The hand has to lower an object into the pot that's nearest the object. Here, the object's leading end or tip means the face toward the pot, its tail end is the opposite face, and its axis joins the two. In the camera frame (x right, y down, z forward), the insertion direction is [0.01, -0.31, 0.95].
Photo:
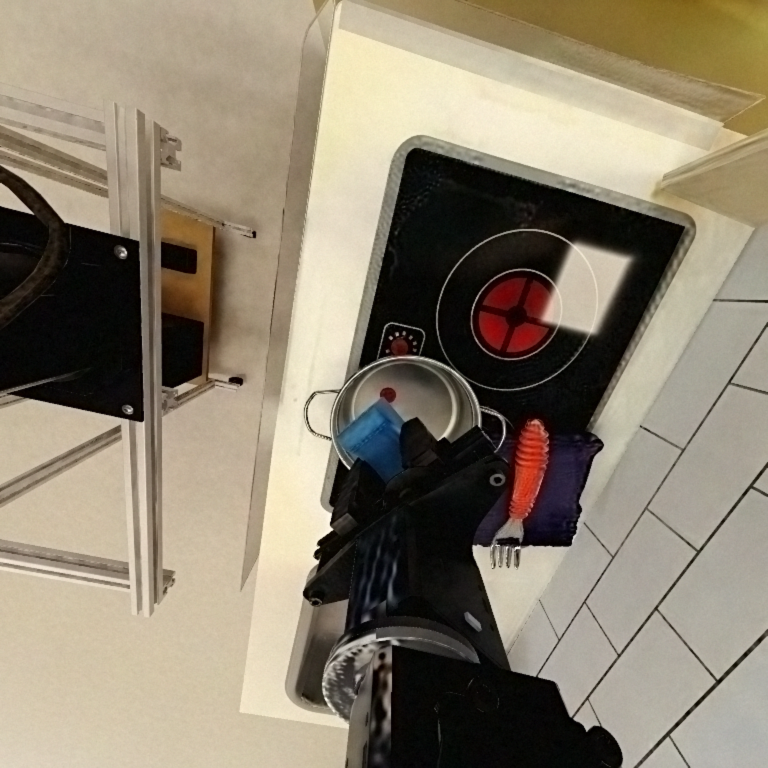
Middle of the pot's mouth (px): (405, 429)
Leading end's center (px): (397, 447)
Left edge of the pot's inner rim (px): (334, 435)
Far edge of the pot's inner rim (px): (411, 489)
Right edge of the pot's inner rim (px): (478, 422)
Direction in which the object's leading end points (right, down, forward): [0.16, -0.14, 0.98]
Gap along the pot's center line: 0.0124 m
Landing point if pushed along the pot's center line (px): (397, 438)
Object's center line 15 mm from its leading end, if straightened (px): (398, 461)
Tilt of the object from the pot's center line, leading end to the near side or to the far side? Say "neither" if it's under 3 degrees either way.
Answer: Far side
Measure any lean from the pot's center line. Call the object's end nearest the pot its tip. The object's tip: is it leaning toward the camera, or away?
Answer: away
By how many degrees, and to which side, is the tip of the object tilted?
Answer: 8° to the right
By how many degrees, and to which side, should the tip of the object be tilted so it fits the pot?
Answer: 8° to the left
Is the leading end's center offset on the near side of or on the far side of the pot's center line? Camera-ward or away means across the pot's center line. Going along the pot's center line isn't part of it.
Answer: Far side
